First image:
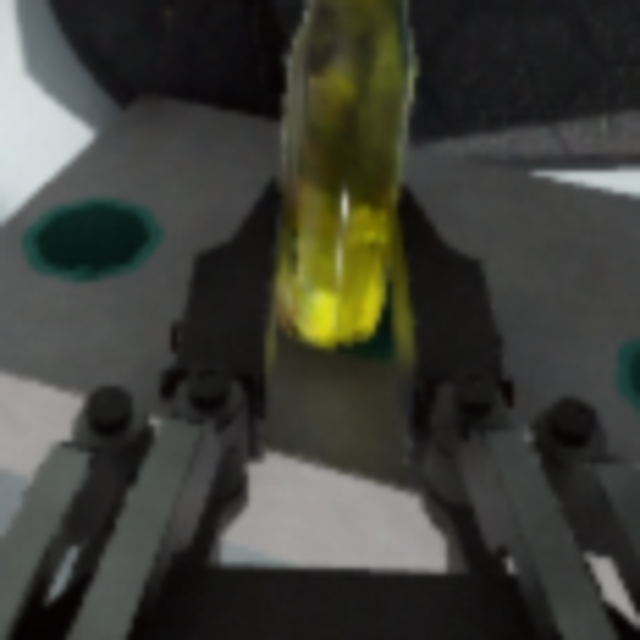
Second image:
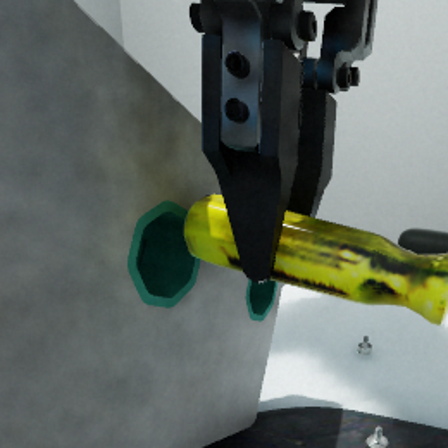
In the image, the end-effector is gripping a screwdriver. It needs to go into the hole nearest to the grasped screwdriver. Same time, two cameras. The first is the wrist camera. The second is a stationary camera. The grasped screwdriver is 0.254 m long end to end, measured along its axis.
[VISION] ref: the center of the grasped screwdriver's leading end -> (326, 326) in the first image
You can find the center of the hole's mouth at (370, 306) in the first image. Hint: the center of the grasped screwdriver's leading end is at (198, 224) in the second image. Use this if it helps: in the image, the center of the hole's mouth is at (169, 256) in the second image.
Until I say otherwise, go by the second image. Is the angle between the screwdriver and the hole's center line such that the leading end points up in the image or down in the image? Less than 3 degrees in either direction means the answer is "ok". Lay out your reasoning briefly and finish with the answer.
Leading end at (198, 224)
50 mm back along its center line: (344, 265)
If it were straight, that would be at (347, 248)
The difference has a component of 17.0 px down in the image
At about 3.19 px/mm, that's 17.0 / 3.19 = 5.3 mm
Its tail end leans asin(5.3 / 50) = 6° that way, so its leading end points up in the image
Answer: up

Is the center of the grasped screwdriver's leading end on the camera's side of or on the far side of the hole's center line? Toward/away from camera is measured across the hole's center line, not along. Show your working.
The second image: leading end at (198, 224), hole at (169, 256)
The first image: leading end at (326, 326), hole at (370, 306)
Let g be the gap along the axis, d the offset away from the second image's camera, and s the offset downward in the second image
s ≈ -11.2 mm
In the second image it looks 6.8 mm out along the axis: 0.81 g + 0.58 d + 0.03 s = 6.8
In the first image it looks -8.7 mm across the axis (right is positive): -1.0 d + 0.03 s = -8.7
Solving: g = 2.8 mm, d = 8.4 mm
Answer: far side
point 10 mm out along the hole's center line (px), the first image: (374, 271)
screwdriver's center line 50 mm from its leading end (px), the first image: (345, 106)
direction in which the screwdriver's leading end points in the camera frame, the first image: [-0.07, 0.90, 0.43]
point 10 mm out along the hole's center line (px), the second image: (200, 261)
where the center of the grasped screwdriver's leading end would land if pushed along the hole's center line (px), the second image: (190, 223)
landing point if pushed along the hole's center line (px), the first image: (326, 336)

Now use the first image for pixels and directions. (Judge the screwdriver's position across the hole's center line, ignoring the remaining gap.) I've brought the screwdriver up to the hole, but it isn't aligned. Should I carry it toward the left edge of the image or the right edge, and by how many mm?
The right edge, 9.0 mm

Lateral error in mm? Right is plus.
-9.0 mm
